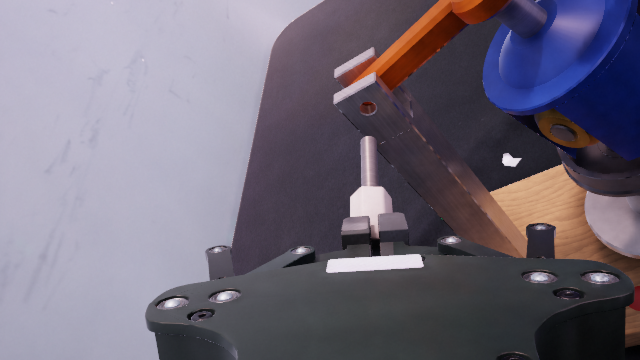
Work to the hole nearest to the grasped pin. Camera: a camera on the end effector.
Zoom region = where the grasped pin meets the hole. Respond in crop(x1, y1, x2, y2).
crop(310, 80, 430, 200)
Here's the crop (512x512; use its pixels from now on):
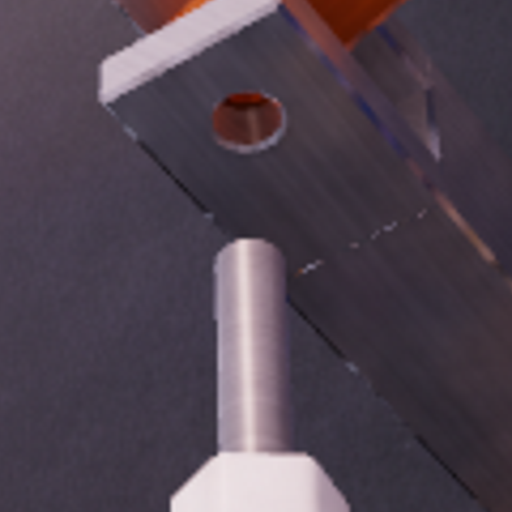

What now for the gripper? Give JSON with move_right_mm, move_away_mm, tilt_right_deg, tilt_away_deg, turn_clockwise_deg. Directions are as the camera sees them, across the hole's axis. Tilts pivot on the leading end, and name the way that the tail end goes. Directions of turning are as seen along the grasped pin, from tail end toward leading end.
{"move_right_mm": 0.1, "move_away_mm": 0.2, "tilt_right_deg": 0, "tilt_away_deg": 1, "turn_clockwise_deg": 0}

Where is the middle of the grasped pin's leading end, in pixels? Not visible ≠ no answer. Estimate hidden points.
(249, 256)

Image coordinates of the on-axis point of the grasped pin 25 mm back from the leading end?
(257, 471)

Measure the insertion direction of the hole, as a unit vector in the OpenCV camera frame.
[0.04, -0.75, 0.66]

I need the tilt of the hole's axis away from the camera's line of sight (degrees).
41 deg

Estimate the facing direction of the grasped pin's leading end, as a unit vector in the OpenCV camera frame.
[0.04, -0.74, 0.67]

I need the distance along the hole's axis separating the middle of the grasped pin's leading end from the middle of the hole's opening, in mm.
18 mm

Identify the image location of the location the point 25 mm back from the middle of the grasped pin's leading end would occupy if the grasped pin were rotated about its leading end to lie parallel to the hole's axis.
(256, 474)

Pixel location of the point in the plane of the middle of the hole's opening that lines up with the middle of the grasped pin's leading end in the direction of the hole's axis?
(245, 119)
